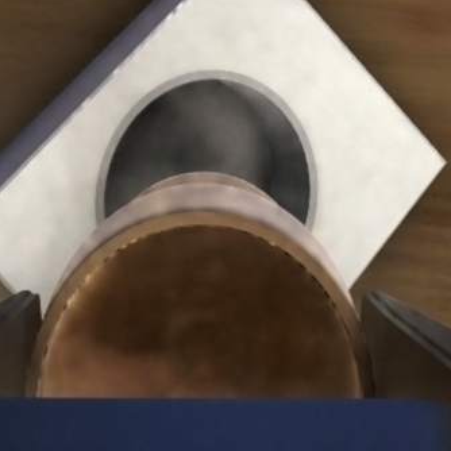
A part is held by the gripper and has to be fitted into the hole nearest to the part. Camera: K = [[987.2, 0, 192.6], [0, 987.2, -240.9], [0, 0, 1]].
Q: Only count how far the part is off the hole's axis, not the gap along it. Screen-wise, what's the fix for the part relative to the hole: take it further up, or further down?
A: Take it further up on the screen.
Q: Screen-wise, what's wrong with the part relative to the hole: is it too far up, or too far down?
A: It's too far down on the screen.
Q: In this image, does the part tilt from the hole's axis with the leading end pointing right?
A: Yes
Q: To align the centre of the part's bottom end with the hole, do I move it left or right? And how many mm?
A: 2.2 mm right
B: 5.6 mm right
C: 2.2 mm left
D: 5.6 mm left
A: B
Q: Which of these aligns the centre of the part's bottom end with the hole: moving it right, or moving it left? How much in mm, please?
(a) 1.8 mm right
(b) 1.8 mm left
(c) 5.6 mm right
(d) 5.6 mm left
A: c
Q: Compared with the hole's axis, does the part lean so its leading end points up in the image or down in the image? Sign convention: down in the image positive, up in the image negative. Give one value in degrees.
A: 1
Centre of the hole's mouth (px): (210, 193)
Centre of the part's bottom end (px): (202, 289)
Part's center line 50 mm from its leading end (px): (200, 382)
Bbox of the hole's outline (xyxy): [103, 78, 310, 313]
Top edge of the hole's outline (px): (210, 78)
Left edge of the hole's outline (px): (103, 199)
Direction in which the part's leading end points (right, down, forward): [0.01, 0.26, 0.97]
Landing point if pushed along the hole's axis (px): (184, 274)
